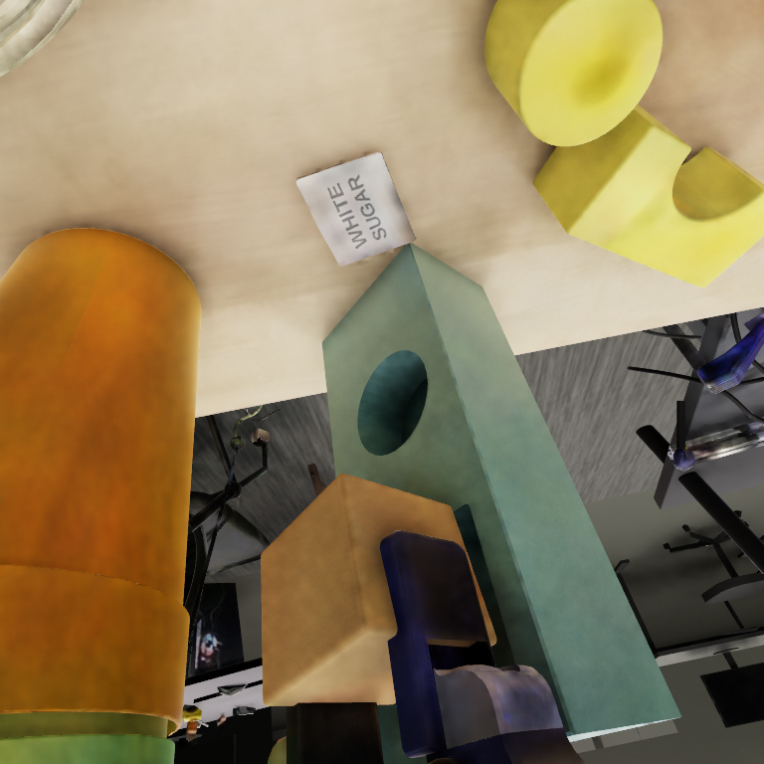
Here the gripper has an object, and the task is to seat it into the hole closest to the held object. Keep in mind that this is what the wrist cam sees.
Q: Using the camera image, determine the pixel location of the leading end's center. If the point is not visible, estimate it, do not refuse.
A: (423, 601)

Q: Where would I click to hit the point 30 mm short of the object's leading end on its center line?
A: (328, 587)

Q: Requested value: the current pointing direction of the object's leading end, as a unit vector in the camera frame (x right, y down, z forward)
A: [0.77, 0.35, 0.53]

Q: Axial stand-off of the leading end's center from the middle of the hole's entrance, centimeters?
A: 0.30 cm

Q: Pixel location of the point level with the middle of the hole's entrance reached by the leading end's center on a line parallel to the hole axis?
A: (432, 602)

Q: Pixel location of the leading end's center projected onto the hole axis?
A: (424, 604)

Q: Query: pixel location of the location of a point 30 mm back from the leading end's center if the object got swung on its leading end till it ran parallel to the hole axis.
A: (326, 593)

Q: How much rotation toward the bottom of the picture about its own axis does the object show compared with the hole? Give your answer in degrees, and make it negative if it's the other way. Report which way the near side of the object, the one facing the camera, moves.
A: -7

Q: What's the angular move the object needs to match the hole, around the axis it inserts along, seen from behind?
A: 7 degrees clockwise

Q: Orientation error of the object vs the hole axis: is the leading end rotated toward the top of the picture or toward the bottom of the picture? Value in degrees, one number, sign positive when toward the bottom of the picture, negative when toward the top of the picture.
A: 3

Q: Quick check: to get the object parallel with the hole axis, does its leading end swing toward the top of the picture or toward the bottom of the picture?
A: up

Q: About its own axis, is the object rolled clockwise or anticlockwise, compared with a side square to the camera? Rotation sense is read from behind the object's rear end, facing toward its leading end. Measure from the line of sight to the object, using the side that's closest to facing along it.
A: anticlockwise

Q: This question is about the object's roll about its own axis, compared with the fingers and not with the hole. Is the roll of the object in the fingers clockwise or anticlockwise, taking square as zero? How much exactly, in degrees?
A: anticlockwise, 6 degrees
